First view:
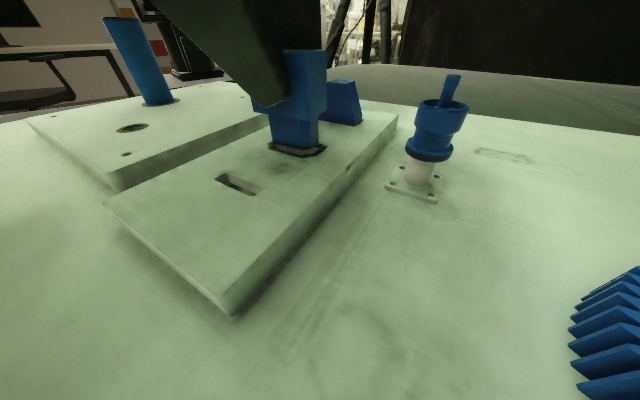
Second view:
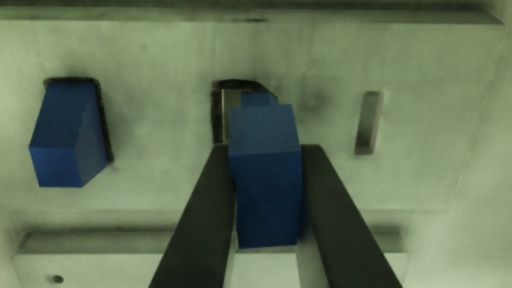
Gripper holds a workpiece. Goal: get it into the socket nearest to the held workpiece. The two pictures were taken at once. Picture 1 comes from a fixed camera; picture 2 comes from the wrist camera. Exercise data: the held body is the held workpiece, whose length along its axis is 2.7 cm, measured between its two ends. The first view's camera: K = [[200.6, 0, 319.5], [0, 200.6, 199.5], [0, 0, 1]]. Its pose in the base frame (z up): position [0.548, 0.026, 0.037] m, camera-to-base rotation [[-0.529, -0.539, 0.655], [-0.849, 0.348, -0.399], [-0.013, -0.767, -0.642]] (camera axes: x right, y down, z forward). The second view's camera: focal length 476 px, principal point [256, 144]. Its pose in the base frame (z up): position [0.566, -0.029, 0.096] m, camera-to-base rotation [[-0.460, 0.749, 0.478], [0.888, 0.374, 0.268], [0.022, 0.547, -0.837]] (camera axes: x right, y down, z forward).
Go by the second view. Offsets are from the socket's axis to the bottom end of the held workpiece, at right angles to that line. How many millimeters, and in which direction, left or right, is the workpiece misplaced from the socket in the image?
3.9 mm, right
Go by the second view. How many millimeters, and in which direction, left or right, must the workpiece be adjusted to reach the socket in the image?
3.9 mm, left
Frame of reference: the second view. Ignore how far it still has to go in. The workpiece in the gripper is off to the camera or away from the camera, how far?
To the camera, 2.5 mm.
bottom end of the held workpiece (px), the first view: [293, 142]
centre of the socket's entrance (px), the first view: [295, 146]
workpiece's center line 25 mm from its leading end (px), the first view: [284, 58]
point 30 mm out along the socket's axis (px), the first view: [285, 51]
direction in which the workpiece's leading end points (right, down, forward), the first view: [0.02, 0.76, 0.65]
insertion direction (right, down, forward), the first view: [0.01, 0.77, 0.64]
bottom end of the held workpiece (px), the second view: [261, 123]
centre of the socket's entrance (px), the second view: [244, 125]
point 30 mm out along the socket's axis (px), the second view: [244, 213]
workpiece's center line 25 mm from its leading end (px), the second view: [267, 197]
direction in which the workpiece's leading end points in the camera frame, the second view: [-0.03, -0.55, 0.84]
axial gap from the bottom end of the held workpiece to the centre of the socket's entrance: 3.8 mm
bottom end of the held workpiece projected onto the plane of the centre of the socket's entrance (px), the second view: [260, 115]
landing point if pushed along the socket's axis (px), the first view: [294, 152]
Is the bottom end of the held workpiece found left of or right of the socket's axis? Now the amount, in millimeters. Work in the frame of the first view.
left, 0.4 mm
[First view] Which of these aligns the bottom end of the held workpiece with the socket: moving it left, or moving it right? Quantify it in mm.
right, 0.4 mm
